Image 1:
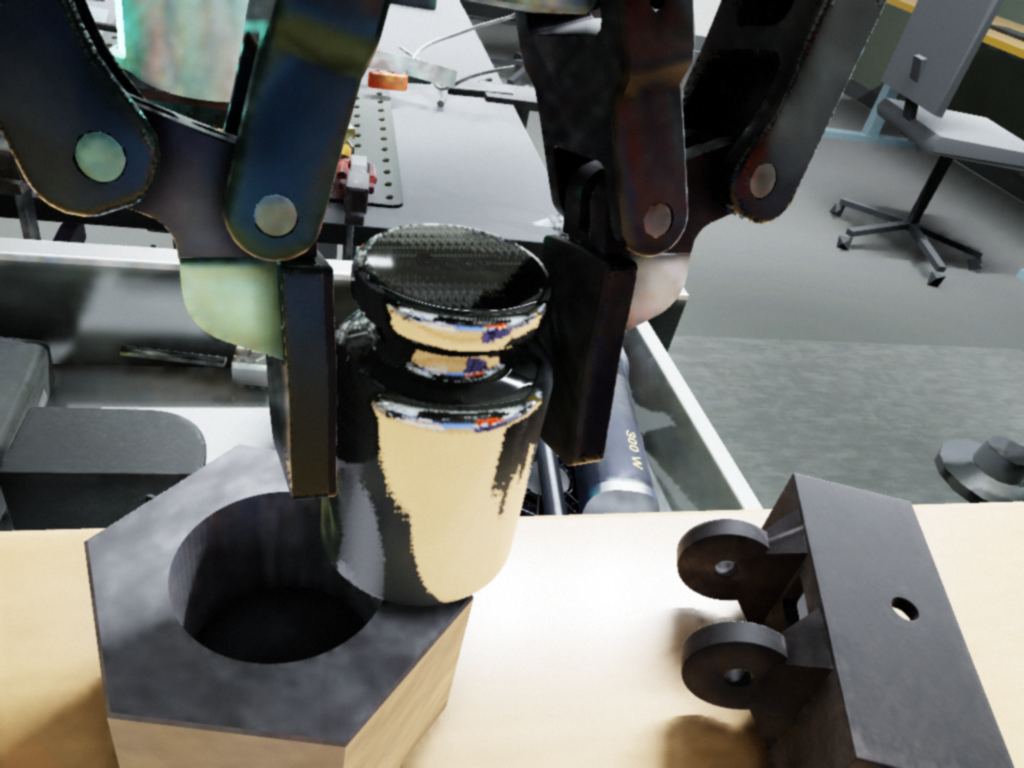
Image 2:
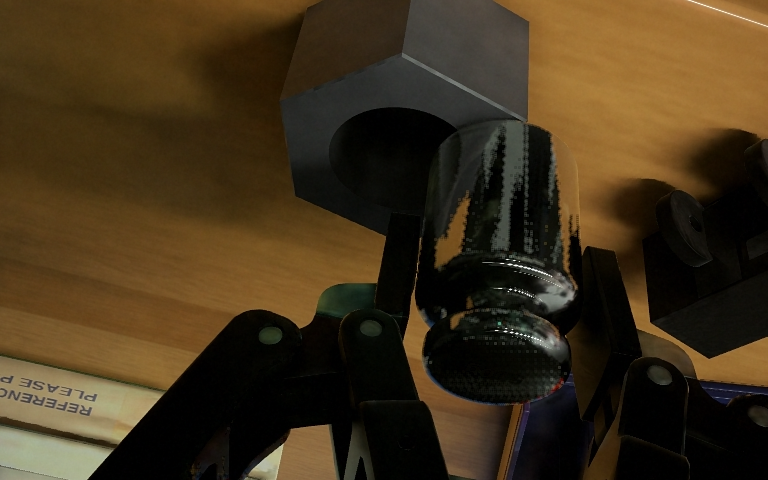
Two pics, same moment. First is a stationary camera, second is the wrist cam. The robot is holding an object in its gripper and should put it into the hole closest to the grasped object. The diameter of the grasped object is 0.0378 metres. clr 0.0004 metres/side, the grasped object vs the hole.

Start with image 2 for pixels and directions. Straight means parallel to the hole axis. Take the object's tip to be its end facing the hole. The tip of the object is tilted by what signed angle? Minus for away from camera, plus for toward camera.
-1.6°
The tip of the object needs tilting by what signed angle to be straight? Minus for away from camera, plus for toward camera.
+1.6°
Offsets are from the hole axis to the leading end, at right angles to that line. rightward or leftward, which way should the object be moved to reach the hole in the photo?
leftward
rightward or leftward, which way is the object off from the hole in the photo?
rightward
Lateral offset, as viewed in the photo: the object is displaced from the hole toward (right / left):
Right
